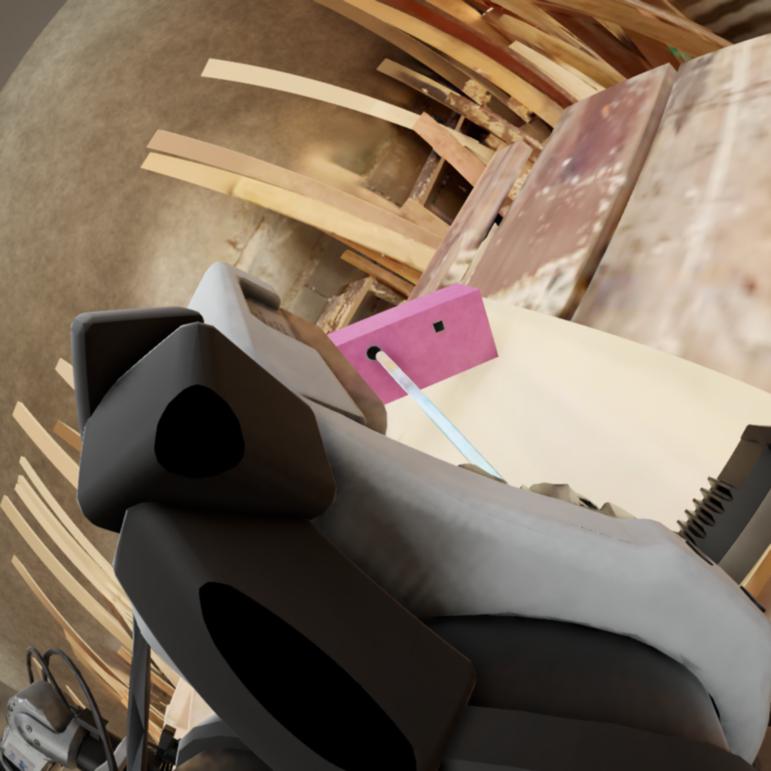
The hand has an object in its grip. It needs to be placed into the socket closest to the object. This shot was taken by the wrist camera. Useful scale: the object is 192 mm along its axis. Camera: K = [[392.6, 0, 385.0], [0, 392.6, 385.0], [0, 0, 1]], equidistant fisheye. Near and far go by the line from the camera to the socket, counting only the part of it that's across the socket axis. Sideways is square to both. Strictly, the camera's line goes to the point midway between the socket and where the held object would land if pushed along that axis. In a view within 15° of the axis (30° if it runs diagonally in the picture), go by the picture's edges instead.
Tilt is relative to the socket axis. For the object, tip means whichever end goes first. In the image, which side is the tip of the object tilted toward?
Left

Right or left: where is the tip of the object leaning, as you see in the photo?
left

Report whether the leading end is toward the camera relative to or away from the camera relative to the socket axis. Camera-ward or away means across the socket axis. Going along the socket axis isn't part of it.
away

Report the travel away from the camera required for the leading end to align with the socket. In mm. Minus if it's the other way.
-2.6

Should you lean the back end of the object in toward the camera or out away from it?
toward

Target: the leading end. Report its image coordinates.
[379, 354]

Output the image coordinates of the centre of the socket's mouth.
[373, 353]

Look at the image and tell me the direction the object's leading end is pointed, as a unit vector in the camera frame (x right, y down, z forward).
[-0.34, -0.42, 0.84]

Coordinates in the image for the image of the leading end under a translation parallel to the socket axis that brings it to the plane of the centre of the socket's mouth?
[379, 354]

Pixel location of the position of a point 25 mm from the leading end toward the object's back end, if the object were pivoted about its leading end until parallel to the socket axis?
[386, 365]

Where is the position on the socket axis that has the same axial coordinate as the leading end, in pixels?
[374, 353]

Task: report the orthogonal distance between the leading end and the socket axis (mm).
3.6
